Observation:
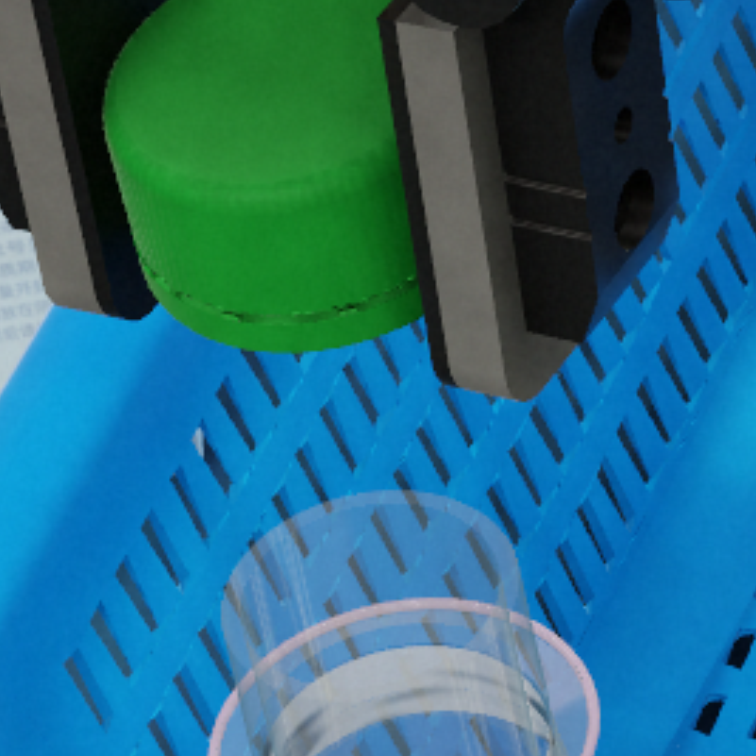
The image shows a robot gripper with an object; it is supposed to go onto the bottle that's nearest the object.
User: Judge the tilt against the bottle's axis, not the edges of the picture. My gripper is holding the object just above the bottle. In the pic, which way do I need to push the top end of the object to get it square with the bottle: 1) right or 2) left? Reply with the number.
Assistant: 1
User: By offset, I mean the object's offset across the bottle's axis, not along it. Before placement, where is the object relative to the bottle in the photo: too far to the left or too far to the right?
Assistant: It's too far to the right.
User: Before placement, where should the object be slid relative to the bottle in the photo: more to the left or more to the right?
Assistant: It should be slid more to the left.
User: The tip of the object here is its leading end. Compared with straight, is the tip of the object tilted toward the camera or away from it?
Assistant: The tip is tilted 2° away from the camera.
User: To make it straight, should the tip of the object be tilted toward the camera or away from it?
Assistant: The tip should be tilted 2° toward the camera.
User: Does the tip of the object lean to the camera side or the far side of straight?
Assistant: It leans to the far side, by 2°.
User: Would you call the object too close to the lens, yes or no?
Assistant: No
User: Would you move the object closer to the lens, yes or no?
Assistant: Yes
